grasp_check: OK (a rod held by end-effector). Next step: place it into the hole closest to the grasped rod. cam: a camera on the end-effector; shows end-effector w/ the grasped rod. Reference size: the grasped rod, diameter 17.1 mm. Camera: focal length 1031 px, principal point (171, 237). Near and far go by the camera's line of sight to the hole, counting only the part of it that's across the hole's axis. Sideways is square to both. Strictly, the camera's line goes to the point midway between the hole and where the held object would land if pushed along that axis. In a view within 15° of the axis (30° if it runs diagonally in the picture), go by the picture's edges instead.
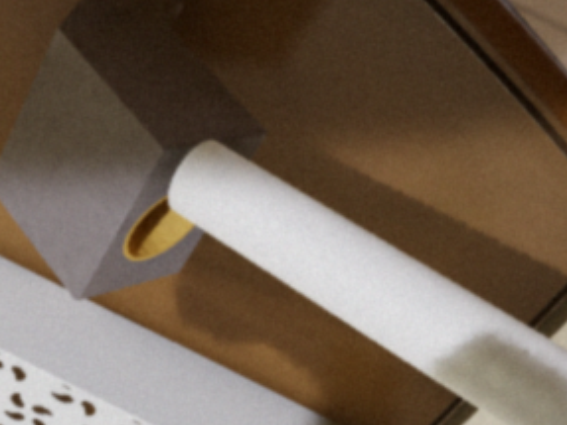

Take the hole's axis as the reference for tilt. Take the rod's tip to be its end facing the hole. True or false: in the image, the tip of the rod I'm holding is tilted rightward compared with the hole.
False

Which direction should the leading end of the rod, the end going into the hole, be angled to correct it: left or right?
right

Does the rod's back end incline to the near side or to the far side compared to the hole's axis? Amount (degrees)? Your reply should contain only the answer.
near side, 3°

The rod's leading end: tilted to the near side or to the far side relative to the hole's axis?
far side

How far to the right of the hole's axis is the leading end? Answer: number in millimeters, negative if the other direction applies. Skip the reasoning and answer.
+11.6

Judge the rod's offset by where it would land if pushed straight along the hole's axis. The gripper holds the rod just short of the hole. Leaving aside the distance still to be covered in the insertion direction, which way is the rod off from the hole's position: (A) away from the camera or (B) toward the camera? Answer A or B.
B

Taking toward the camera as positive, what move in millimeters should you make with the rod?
-17.1 mm
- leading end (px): (195, 176)
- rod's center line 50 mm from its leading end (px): (394, 299)
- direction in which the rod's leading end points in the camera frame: [-0.74, -0.49, 0.45]
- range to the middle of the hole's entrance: 23.6 cm
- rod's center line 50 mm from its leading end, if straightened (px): (350, 353)
